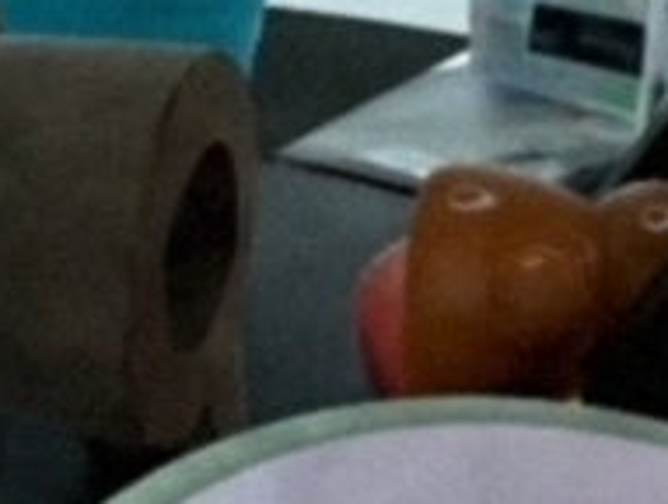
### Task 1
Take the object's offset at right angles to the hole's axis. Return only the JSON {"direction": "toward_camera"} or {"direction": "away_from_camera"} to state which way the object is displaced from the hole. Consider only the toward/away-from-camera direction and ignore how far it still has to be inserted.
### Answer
{"direction": "toward_camera"}
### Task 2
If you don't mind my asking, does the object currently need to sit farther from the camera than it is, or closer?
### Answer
farther
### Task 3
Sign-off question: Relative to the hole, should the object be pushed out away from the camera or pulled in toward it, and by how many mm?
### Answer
Out away from the camera, 16.7 mm
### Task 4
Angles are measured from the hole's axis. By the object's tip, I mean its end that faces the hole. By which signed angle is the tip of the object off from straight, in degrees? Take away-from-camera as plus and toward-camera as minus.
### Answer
+3.8°
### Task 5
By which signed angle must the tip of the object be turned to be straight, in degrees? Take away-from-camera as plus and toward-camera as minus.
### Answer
-3.8°
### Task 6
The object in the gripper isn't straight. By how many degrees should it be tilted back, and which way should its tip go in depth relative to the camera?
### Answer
3.8°, tip toward the camera
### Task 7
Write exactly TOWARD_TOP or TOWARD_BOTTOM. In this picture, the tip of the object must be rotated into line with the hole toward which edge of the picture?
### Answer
TOWARD_TOP
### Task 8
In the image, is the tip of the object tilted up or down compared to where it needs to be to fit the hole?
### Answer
down
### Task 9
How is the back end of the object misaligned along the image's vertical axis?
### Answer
Tilted up
